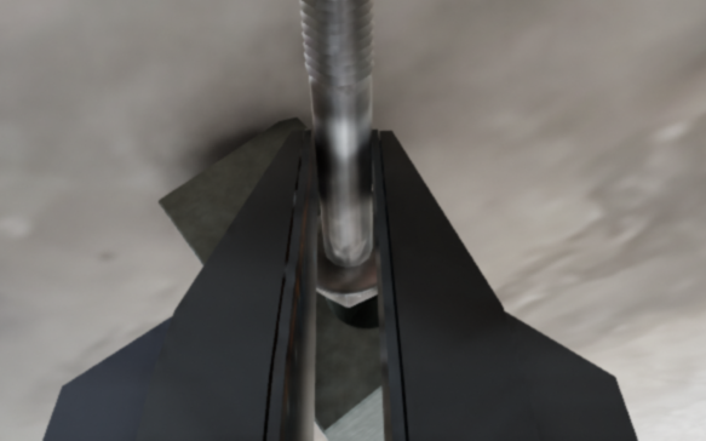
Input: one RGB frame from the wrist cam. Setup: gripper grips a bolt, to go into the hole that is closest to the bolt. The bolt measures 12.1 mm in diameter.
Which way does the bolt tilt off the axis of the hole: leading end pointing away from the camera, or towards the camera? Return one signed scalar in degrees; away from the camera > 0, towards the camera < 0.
-3
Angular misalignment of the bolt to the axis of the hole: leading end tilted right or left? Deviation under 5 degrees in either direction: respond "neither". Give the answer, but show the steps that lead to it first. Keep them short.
Leading end at [349, 276]
30 mm back along its center line: [344, 70]
If it were straight, that would be at [282, 98]
The difference has a component of 68.4 px right
At about 11.93 px/mm, that's 68.4 / 11.93 = 5.7 mm
Its rear end leans asin(5.7 / 30) = 11° that way, so its leading end points left
So: left
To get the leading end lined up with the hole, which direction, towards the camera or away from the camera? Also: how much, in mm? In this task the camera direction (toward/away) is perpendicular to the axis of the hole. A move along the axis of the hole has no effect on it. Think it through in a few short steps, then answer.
Leading end at [349, 276], hole at [370, 286]
Gap along the axis ≈ 18.3 mm
Pushed straight in, it lands at [373, 341]
Its miss has a component of 53.2 px towards the camera
Scale that way ≈ 6.3 px/mm
Offset = 53.2 / 6.3 = 8.4 mm
So: 8.4 mm away
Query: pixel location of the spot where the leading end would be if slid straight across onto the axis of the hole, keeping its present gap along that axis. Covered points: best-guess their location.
[346, 215]
